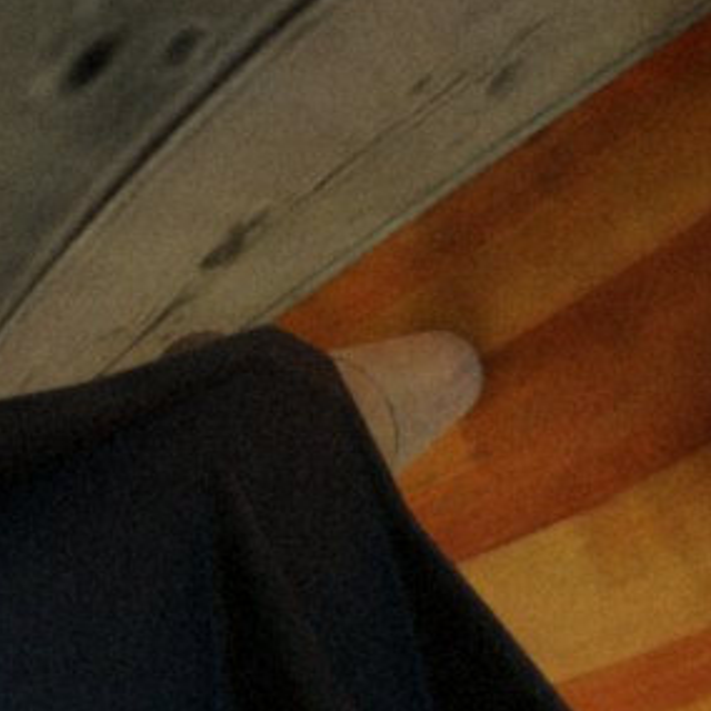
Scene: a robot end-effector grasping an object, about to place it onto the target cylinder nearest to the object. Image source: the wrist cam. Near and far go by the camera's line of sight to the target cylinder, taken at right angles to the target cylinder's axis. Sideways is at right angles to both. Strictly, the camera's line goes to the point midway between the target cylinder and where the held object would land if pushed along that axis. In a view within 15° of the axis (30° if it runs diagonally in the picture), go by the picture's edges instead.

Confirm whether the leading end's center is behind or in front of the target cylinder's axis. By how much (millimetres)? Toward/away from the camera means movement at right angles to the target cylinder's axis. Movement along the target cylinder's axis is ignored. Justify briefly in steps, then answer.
Leading end at (320, 444), target cylinder at (321, 435)
Gap along the axis ≈ 7.5 mm
Pushed straight on, it lands at (338, 435)
Its miss has a component of 15.2 px toward the viewer
Scale that way ≈ 4.85 px/mm
Offset = 15.2 / 4.85 = 3.1 mm
Answer: in front, 3.1 mm
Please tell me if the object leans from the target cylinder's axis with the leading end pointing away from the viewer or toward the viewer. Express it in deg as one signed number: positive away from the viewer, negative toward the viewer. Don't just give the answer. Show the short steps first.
Leading end at (320, 444)
10 mm back along its center line: (283, 442)
If it were straight, that would be at (292, 458)
The difference has a component of 2.6 px away from the viewer
At about 5.45 px/mm, that's 2.6 / 5.45 = 0.5 mm
Its tail end leans asin(0.5 / 10) = 3° that way, so its leading end points toward the viewer
Answer: -3
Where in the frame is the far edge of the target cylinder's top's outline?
(262, 465)
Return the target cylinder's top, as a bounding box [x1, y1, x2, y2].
[254, 355, 398, 512]
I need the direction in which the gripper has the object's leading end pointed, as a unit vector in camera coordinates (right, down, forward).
[0.72, 0.13, 0.68]
